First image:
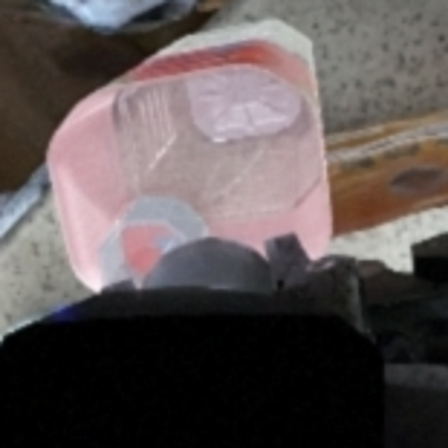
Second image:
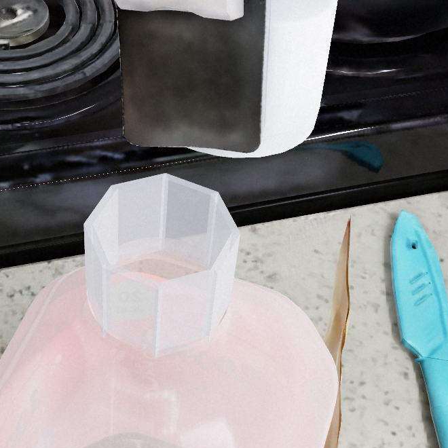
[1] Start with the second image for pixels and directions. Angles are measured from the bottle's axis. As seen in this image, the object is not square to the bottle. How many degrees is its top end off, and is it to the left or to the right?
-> 4 degrees, to the right

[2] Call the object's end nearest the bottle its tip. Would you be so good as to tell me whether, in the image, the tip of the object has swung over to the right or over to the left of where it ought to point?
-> It has swung 4° over to the left.

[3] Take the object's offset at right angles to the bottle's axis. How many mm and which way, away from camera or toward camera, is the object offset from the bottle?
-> 15.2 mm away from the camera.

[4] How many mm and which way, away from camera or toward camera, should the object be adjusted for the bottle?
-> 15.2 mm toward the camera.

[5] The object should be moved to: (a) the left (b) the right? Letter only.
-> a

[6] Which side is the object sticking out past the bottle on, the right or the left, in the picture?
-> right

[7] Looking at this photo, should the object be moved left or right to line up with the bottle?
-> It should be moved left.

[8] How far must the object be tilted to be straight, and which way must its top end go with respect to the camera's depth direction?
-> 8 degrees, top end toward the camera

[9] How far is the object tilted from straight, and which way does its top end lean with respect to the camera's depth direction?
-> 8 degrees, top end away from the camera

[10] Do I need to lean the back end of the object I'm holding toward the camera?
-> Yes.
